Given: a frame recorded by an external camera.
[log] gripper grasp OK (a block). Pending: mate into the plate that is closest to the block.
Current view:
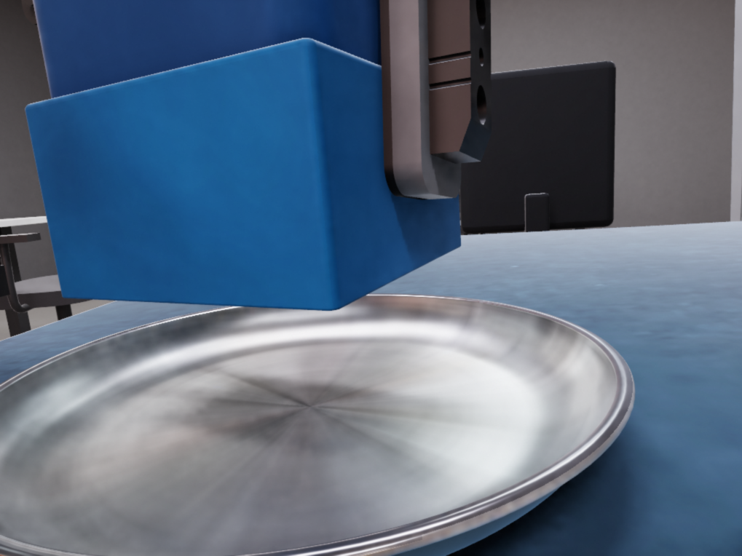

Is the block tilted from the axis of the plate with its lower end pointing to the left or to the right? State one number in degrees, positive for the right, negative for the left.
1
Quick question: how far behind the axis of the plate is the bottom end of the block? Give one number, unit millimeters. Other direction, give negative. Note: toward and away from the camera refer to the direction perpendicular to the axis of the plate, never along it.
-5.3
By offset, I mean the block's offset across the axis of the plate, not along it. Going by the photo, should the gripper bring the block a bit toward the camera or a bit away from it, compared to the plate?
A bit away from the camera, 5.3 mm.
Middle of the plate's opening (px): [305, 356]
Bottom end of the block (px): [285, 269]
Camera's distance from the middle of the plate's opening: 12.3 cm
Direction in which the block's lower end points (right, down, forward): [0.08, 0.98, 0.18]
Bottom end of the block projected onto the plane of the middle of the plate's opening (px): [294, 365]
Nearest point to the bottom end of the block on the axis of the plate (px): [296, 264]
